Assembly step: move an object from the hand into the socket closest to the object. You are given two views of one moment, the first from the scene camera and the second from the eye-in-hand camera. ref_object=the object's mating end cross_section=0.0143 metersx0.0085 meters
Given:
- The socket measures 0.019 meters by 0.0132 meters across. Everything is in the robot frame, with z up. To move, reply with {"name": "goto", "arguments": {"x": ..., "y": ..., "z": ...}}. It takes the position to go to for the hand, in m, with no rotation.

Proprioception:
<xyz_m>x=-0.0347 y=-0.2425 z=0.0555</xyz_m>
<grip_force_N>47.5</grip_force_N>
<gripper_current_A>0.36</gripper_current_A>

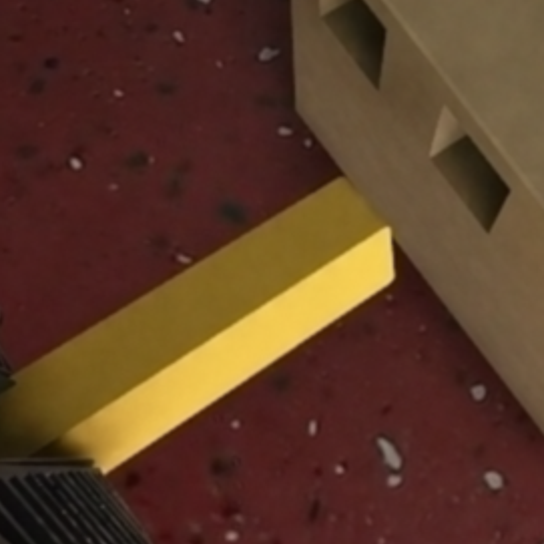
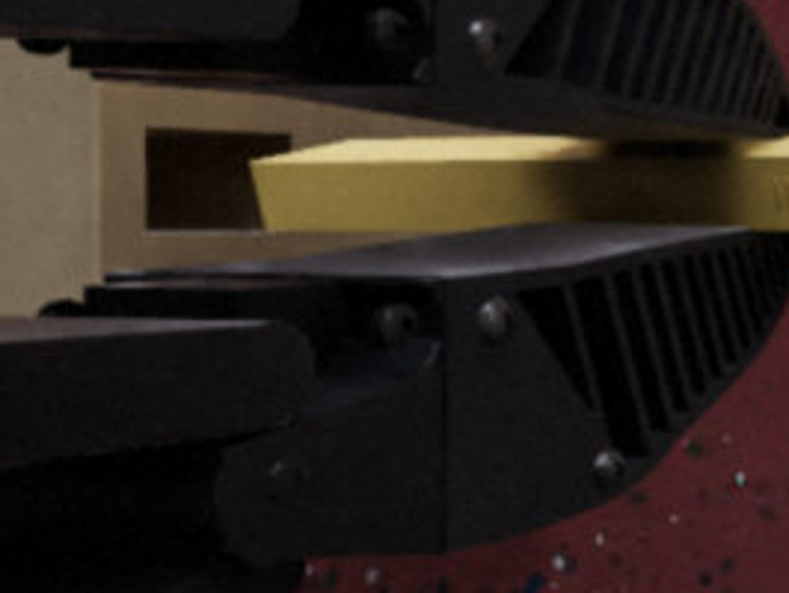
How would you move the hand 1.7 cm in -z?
{"name": "goto", "arguments": {"x": -0.0347, "y": -0.2425, "z": 0.0385}}
